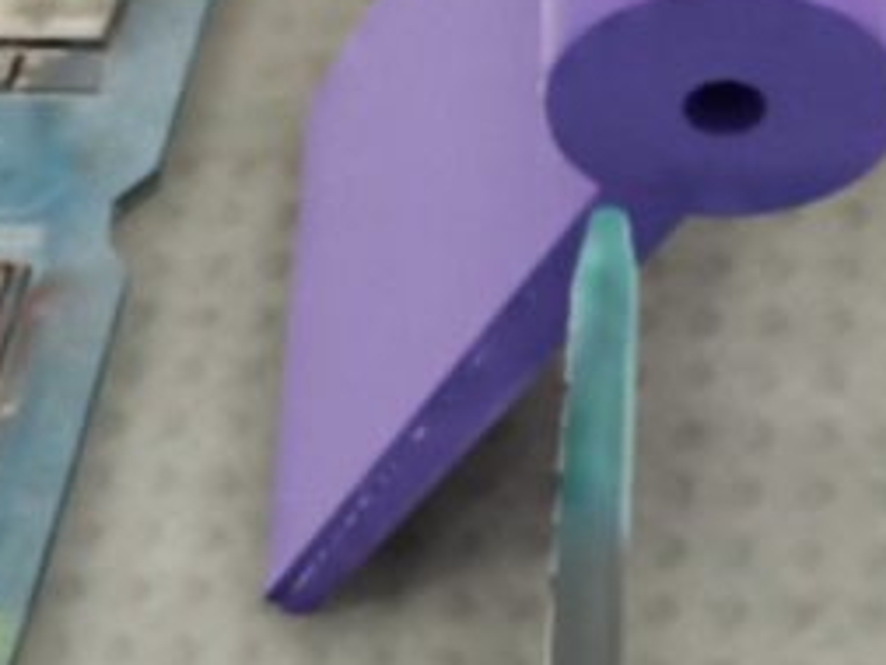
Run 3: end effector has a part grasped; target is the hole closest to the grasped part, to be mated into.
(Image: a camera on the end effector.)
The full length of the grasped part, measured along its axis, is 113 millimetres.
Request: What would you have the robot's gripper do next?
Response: Move the part 6 mm to the right and 5 mm nearer to the camera. Then slide it straight in.

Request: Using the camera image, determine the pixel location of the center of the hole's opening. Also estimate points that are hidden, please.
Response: [724, 107]

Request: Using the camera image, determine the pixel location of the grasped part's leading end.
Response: [608, 217]

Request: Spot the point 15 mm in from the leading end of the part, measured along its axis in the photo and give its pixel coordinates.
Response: [595, 453]

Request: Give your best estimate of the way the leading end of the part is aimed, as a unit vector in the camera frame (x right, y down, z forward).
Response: [0.06, -0.85, 0.52]

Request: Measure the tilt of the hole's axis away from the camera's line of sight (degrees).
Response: 51

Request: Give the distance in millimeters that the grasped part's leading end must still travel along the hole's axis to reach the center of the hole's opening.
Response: 3 mm

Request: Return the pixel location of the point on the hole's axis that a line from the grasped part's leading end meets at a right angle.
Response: [724, 156]

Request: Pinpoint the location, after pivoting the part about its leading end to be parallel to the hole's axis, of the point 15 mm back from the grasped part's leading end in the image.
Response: [602, 451]

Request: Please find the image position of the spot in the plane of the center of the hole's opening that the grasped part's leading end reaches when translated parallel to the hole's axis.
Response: [609, 169]
